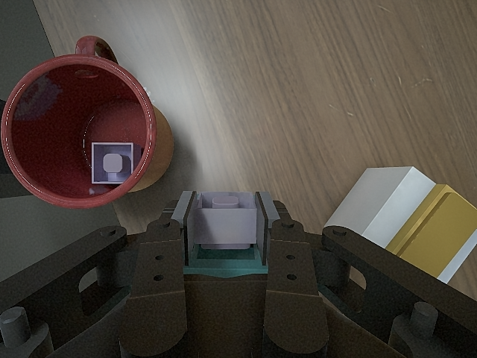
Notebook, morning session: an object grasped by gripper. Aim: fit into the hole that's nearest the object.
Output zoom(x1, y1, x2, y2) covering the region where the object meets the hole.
zoom(160, 170, 300, 310)
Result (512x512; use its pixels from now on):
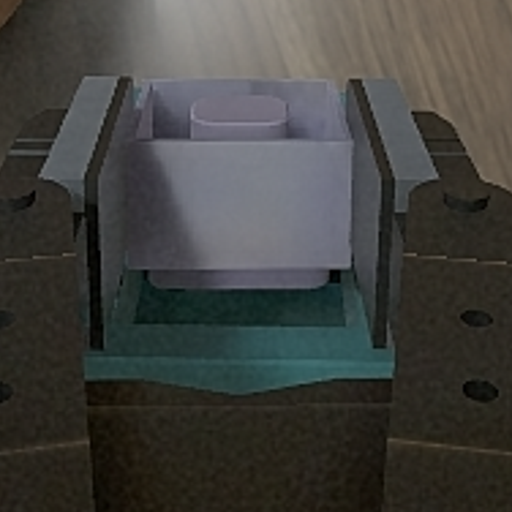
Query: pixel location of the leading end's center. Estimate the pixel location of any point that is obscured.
(239, 251)
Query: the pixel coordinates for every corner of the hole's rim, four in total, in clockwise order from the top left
(141, 207), (344, 211), (361, 327), (111, 323)
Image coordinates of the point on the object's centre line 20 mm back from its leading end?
(240, 130)
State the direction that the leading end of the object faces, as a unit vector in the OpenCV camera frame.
[-0.02, 0.97, 0.23]
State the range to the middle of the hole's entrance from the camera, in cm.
17.0 cm
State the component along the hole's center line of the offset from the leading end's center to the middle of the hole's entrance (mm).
2.0 mm
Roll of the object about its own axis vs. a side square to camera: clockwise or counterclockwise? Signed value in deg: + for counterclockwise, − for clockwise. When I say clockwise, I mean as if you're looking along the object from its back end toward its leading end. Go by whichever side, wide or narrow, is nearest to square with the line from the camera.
0
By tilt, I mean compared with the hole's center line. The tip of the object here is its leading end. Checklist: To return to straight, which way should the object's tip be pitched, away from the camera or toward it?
The tip should be pitched 5° away from the camera.
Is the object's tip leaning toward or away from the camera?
It's leaning toward the camera.
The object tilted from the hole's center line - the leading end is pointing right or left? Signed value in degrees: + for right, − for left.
1
